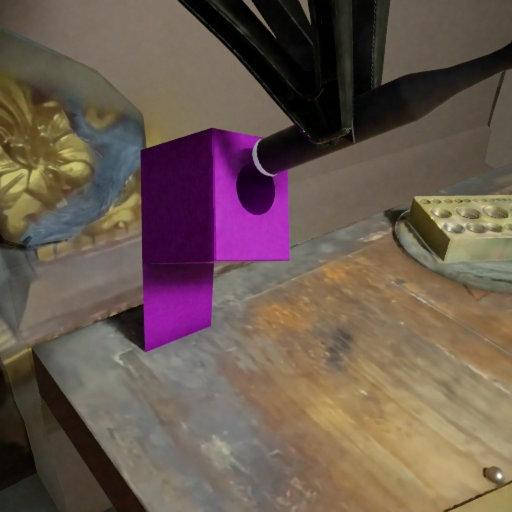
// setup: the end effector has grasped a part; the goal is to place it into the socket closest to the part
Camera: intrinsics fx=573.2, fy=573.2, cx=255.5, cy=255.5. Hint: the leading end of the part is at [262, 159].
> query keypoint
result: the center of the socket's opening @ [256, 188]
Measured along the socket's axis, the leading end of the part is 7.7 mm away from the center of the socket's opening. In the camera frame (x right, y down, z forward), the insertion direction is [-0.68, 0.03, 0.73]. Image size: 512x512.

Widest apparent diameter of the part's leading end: 36 px
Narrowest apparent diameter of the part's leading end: 23 px
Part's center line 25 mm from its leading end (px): [319, 135]
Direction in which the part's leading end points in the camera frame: [-0.70, 0.18, 0.69]
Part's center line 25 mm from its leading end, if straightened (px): [318, 147]
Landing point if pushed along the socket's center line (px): [247, 162]

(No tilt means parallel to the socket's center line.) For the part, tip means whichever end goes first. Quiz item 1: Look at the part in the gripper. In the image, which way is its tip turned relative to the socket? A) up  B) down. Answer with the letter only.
B

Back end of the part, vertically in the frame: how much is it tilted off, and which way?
7.6°, up

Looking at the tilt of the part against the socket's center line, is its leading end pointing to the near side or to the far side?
Near side

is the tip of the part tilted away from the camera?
no

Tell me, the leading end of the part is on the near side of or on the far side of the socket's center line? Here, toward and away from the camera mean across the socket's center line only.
Near side
